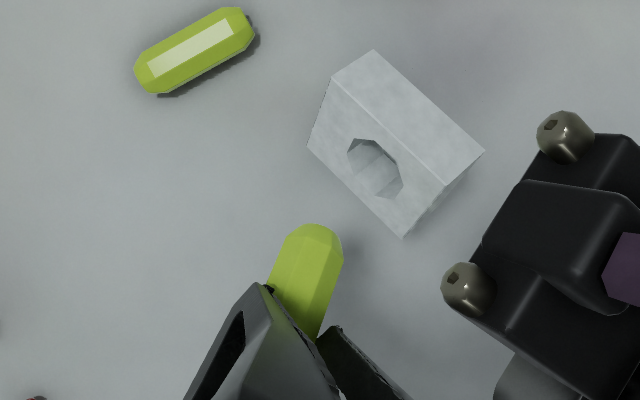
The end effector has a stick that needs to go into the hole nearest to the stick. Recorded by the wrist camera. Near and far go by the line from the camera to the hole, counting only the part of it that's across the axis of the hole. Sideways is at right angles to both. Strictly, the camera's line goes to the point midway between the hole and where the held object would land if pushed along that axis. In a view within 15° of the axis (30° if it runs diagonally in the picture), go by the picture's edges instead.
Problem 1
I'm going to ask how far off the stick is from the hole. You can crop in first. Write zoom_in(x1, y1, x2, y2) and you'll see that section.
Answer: zoom_in(160, 50, 470, 360)
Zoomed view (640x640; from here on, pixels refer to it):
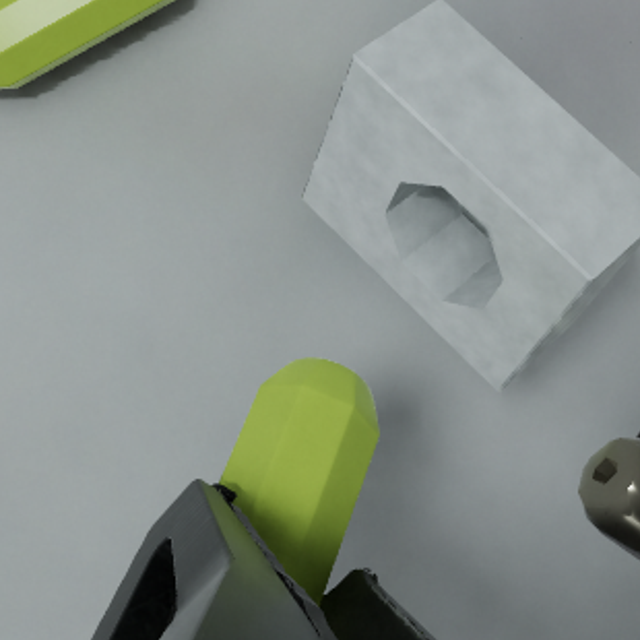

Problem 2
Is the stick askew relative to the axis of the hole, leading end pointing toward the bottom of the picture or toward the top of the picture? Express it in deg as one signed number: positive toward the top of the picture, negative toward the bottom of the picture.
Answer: 25

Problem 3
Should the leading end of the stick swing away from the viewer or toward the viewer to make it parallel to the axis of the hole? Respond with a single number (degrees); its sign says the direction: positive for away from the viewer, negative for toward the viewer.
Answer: -5

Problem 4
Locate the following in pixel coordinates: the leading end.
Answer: (330, 381)

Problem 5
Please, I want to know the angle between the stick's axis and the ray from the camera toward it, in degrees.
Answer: 62 degrees

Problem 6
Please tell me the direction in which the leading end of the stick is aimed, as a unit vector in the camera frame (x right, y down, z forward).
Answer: [0.32, -0.79, 0.52]

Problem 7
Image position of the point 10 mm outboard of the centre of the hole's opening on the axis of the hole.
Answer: (401, 278)

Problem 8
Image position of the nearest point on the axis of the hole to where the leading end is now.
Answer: (304, 356)
